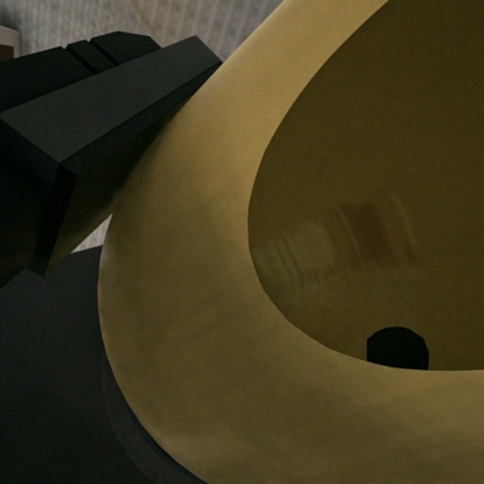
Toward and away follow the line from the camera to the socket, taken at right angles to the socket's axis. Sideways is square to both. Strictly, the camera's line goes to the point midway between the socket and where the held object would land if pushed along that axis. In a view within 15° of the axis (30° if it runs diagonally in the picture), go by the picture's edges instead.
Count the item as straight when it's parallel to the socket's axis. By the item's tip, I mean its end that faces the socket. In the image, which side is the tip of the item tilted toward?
Left
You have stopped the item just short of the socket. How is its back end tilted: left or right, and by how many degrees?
Right, 14°
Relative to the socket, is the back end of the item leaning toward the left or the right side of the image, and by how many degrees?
Toward the right side, 14 degrees
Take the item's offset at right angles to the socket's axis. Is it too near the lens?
No
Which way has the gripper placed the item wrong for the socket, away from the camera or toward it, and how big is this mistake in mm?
Away from the camera, 2 mm.
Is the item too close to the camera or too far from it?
Too far
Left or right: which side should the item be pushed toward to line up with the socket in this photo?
right
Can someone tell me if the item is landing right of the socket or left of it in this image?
It's landing left of it.
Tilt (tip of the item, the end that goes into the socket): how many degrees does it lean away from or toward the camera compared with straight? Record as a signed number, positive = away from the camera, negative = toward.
2°
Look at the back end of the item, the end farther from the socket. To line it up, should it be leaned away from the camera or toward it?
Away
